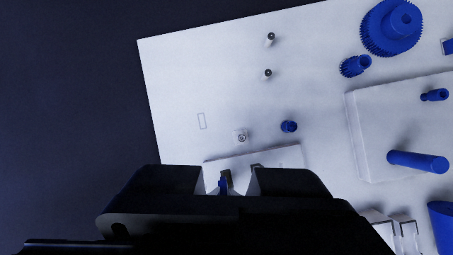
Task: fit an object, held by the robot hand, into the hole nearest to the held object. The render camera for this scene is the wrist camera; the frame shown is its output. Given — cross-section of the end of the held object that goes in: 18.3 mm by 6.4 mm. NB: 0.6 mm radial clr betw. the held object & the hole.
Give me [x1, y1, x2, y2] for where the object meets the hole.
[180, 110, 280, 210]
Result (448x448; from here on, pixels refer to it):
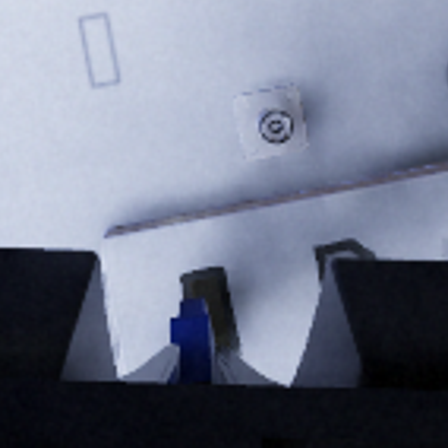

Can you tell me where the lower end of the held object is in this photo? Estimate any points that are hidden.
(198, 330)

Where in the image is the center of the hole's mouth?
(210, 315)

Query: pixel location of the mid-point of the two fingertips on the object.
(194, 360)

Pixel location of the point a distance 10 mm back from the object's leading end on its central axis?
(197, 355)

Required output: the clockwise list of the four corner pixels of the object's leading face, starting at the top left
(179, 300), (204, 296), (216, 360), (192, 364)

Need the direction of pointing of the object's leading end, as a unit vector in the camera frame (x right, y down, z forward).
[0.01, -0.21, 0.98]

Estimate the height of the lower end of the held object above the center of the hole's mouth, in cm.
0.3

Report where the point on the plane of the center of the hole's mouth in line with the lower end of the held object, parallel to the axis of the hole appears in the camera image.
(198, 326)

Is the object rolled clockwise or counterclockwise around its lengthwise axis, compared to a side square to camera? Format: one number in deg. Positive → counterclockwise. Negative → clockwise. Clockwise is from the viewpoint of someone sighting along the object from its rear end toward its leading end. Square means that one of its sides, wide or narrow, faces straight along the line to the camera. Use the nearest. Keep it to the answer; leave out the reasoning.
12

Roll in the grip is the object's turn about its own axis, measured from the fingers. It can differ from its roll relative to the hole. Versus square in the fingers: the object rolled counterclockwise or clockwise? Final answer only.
counterclockwise

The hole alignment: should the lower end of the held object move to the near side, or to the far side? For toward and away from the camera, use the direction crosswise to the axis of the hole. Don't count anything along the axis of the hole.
near side

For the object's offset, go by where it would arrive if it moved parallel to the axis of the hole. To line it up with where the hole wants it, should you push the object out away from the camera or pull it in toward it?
Pull in

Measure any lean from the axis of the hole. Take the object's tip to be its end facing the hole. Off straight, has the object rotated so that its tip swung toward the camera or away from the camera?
Toward the camera

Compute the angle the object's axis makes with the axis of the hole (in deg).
12
